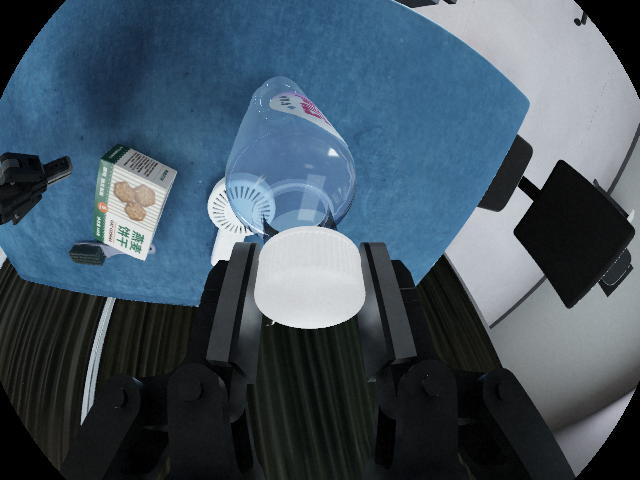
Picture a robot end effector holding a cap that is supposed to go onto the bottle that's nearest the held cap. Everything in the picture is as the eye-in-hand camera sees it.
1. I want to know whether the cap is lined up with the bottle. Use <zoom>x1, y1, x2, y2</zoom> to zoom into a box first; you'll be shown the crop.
<zoom>210, 130, 410, 330</zoom>
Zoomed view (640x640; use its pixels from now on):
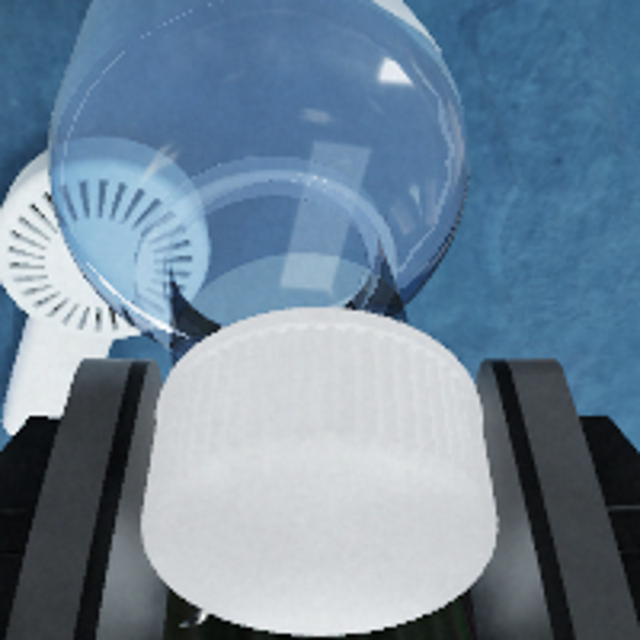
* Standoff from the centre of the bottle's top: 22.7 mm

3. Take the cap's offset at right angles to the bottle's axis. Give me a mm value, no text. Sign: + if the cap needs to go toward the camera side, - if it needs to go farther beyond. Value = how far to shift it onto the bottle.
0.7

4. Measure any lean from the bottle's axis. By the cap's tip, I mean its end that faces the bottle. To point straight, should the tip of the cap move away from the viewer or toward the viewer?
toward

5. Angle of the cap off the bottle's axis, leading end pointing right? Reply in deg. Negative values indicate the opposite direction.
8

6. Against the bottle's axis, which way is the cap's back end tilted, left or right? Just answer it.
Left
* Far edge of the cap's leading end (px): [333, 523]
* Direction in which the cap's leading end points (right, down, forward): [-0.03, -0.68, 0.73]

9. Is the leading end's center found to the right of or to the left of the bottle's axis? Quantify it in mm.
Right, 2.7 mm

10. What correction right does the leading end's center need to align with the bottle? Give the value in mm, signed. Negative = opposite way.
-2.7
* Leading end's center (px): [319, 432]
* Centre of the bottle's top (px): [267, 286]
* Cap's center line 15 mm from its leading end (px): [319, 562]
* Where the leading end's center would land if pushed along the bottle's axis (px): [290, 287]
